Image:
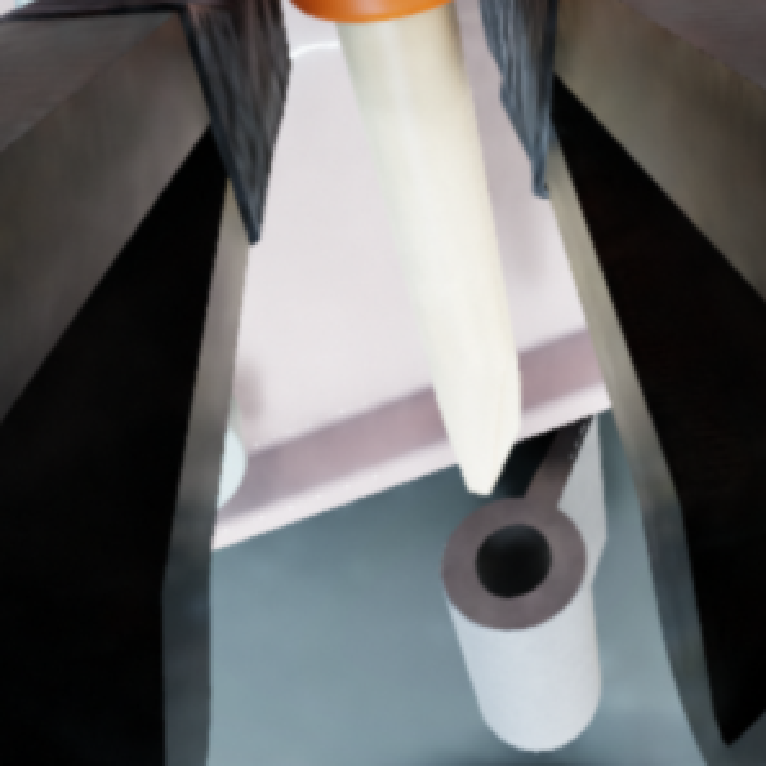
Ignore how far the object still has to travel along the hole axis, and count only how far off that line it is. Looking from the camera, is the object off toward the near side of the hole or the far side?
Far side

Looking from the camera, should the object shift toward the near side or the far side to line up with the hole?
Near side
